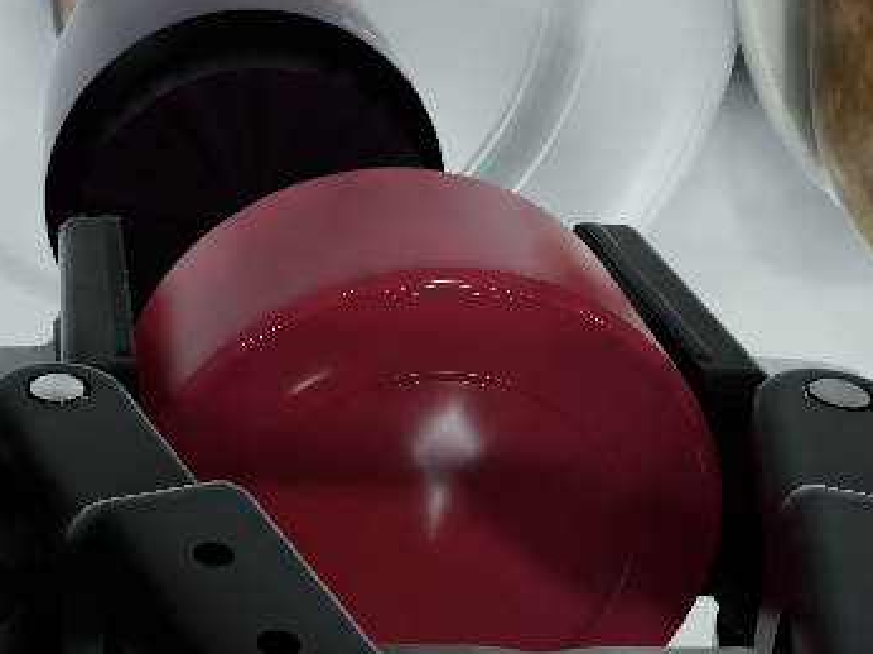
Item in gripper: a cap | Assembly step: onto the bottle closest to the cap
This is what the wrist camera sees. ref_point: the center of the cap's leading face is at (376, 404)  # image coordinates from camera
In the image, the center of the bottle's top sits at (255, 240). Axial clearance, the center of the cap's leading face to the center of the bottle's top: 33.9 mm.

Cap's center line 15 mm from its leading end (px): (407, 496)
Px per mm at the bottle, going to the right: 8.7
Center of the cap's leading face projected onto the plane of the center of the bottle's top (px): (321, 254)
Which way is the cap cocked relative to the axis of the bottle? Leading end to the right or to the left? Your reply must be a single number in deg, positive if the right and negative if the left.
1
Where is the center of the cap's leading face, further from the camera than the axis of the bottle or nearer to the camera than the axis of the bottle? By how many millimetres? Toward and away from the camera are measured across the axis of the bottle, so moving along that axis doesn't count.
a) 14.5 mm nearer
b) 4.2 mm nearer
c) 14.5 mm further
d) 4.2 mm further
d
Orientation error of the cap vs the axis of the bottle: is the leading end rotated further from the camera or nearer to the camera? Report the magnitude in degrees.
1° nearer
